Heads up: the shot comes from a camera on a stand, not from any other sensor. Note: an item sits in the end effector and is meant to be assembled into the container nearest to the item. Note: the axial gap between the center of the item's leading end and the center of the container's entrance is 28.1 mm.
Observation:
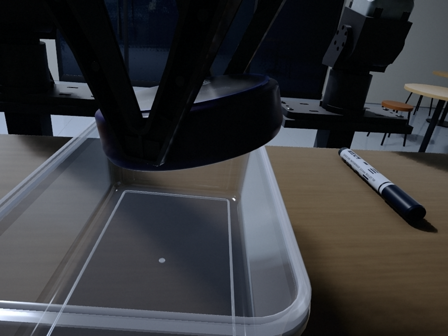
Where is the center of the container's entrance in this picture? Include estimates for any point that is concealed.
(165, 166)
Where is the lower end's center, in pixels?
(195, 136)
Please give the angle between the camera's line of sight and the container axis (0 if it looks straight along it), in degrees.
64°
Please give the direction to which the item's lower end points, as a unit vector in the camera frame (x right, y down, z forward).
[0.15, 0.92, 0.37]
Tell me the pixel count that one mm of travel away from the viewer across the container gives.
0.8
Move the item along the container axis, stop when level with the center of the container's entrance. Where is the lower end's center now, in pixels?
(191, 190)
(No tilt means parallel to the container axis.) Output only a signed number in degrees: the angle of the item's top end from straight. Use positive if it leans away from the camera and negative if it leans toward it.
5
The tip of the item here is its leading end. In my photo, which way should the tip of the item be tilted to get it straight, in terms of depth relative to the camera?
Away from the camera
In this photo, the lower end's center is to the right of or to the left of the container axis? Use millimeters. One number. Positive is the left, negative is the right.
-14
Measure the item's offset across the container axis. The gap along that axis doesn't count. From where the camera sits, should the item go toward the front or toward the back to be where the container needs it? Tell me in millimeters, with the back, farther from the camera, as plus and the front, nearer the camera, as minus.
+26 mm
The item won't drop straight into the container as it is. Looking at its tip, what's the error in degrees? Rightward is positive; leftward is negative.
+14°
